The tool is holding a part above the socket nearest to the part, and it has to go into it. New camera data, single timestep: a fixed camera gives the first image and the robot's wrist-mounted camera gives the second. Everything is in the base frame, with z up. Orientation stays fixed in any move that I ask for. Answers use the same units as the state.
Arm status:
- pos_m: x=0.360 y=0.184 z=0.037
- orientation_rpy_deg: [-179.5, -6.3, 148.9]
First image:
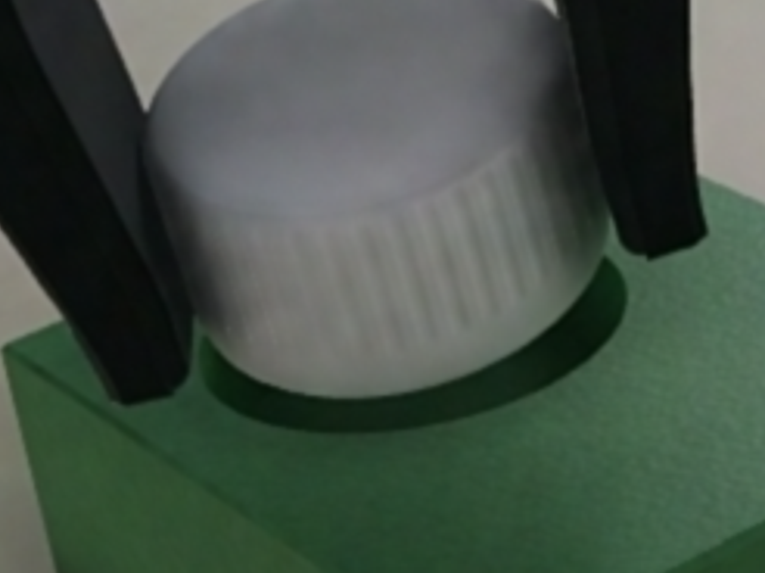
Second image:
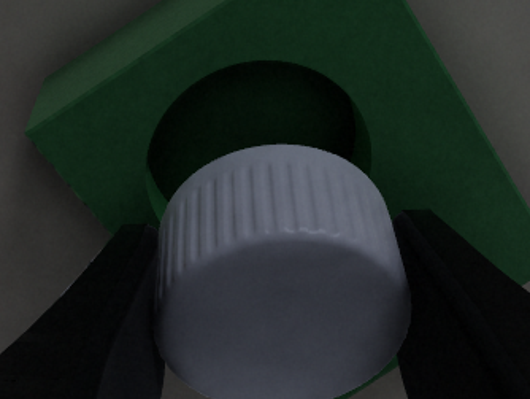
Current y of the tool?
0.184 m
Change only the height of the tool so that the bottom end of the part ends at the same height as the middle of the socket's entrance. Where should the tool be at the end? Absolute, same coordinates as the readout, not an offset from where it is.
x=0.360 y=0.184 z=0.027
